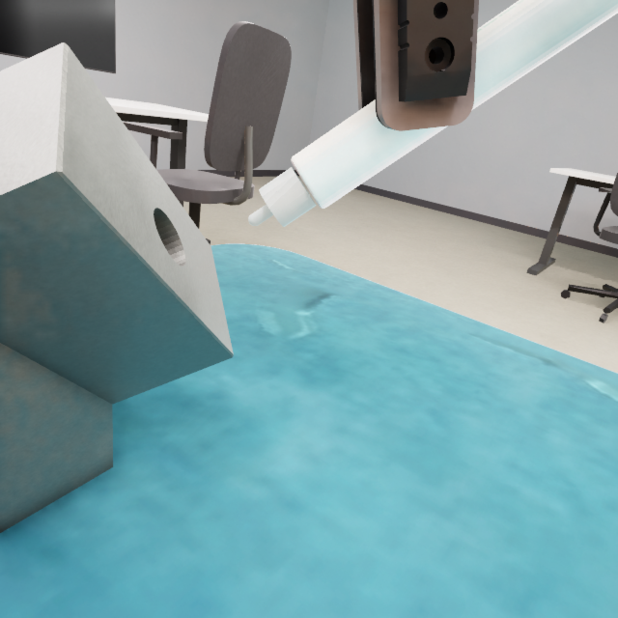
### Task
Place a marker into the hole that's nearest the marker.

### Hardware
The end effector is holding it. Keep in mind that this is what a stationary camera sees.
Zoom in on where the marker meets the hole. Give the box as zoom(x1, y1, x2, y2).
zoom(90, 60, 420, 390)
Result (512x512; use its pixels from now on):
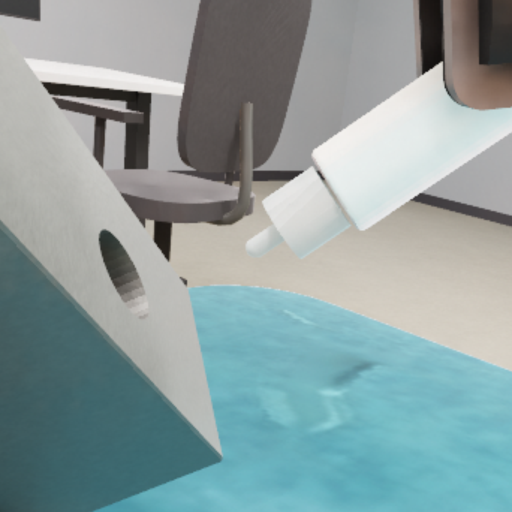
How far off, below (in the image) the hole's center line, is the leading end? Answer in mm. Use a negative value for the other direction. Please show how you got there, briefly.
Leading end at (247, 253), hole at (124, 275)
Gap along the axis ≈ 21.9 mm
Pushed straight in, it lands at (136, 298)
Its miss has a component of 26.5 px down in the image
Scale that way ≈ 5.68 px/mm
Offset = 26.5 / 5.68 = 4.7 mm
Answer: 4.7
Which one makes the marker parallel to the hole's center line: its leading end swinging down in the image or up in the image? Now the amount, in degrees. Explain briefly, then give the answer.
Leading end at (247, 253)
30 mm back along its center line: (388, 157)
If it were straight, that would be at (403, 189)
The difference has a component of 34.9 px up in the image
At about 5.87 px/mm, that's 34.9 / 5.87 = 5.9 mm
Its rear end leans asin(5.9 / 30) = 11° that way, so its leading end points down in the image
Answer: Up, 11°
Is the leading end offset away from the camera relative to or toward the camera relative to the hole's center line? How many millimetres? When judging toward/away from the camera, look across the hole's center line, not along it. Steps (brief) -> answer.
Leading end at (247, 253), hole at (124, 275)
Gap along the axis ≈ 21.9 mm
Pushed straight in, it lands at (136, 298)
Its miss has a component of 0.8 px away from the camera
Scale that way ≈ 1.56 px/mm
Offset = 0.8 / 1.56 = 0.5 mm
Answer: Away, 0.5 mm
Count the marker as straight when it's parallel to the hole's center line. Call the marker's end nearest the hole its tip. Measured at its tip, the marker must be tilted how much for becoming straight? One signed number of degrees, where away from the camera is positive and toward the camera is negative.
-2°
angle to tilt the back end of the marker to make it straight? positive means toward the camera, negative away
-2°
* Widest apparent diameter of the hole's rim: 100 px
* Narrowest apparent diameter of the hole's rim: 27 px
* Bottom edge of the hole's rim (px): (145, 319)
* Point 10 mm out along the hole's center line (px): (175, 254)
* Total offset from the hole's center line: 4.7 mm
